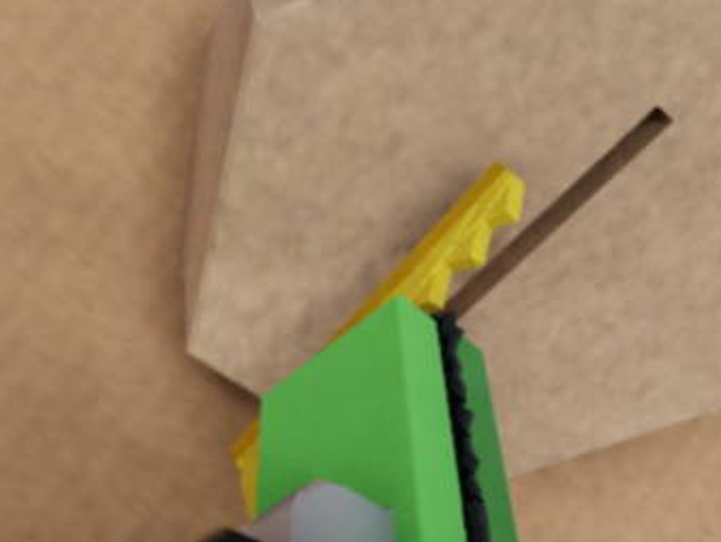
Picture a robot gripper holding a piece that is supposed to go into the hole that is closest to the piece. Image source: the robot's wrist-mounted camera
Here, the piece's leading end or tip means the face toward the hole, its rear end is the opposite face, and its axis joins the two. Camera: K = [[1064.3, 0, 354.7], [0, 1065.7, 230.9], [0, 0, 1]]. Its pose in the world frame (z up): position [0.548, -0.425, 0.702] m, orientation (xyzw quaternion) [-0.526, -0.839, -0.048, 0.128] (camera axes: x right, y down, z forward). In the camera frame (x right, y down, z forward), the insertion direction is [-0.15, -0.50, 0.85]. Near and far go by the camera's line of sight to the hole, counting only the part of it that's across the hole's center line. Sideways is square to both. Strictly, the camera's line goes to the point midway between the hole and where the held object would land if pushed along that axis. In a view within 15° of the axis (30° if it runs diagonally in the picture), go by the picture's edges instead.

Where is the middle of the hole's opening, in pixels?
(526, 242)

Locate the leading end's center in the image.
(367, 313)

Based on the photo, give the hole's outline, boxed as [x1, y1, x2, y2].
[390, 104, 674, 366]

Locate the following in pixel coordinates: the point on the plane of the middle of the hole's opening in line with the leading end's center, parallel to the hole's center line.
(352, 259)

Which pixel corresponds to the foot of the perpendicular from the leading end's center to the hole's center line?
(554, 293)

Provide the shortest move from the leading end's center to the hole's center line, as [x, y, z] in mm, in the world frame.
[-12.5, 20.6, 3.8]

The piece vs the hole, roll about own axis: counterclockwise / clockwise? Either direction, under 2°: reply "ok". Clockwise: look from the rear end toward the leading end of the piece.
ok

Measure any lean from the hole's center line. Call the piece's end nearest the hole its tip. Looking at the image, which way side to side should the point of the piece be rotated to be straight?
Right

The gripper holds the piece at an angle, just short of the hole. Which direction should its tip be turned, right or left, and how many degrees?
Right, 8 degrees

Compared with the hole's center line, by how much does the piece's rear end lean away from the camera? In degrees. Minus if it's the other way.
-4

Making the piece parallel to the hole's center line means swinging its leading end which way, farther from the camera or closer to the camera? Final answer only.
Closer

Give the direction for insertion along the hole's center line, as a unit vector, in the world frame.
[-0.53, -0.17, -0.83]
